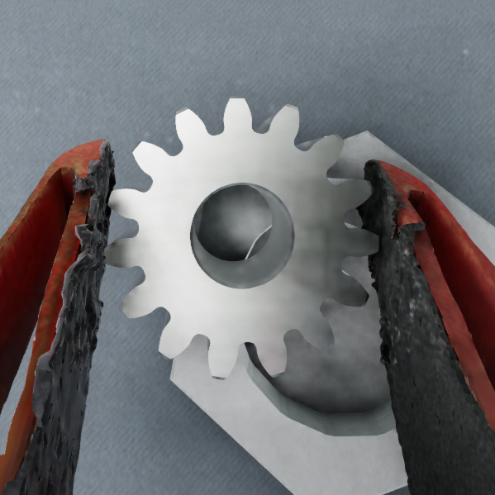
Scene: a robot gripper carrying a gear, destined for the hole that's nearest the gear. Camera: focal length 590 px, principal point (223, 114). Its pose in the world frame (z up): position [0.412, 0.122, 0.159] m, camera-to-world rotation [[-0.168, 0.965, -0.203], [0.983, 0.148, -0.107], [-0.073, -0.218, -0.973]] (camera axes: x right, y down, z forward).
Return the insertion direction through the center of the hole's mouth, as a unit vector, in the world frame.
[0.00, 0.00, -1.00]
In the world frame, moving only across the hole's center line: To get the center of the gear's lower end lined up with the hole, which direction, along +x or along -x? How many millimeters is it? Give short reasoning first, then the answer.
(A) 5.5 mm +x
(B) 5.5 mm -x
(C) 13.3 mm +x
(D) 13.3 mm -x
Move right ≈ 21.3 mm, along [-0.17, 0.99, 0.00]
Move toward the bottom of the picture ≈ 17.1 mm, along [0.99, 0.17, 0.00]
x: 21.3 × -0.17 + 17.1 × 0.99 = 13.3 mm
=> C
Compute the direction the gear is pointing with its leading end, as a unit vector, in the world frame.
[-0.10, -0.13, -0.99]
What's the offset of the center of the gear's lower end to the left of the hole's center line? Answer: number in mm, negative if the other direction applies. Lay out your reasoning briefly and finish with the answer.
Leading end at (233, 221), hole at (345, 312)
Gap along the axis ≈ 4.2 mm
Pushed straight in, it lands at (234, 222)
Its miss has a component of 109.1 px left
Scale that way ≈ 5.13 px/mm
Offset = 109.1 / 5.13 = 21.3 mm
=> 21.3
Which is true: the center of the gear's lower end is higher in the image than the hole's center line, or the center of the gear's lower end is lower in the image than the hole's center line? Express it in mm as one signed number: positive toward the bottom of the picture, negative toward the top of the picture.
-17.1
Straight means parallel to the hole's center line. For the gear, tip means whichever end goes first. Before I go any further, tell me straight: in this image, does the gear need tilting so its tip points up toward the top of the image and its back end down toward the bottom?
No
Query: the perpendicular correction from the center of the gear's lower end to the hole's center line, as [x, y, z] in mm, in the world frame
[13.3, 23.8, 0.0]
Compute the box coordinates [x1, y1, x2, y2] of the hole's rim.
[232, 197, 461, 436]
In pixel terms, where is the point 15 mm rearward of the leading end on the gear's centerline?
(238, 228)
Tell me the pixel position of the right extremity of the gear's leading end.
(342, 219)
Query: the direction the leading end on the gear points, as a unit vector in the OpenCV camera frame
[-0.04, 0.10, 0.99]
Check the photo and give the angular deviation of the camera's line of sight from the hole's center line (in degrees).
9 degrees
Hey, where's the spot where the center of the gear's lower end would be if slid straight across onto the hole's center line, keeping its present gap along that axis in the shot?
(348, 315)
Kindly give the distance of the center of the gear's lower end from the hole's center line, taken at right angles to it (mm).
27.3 mm
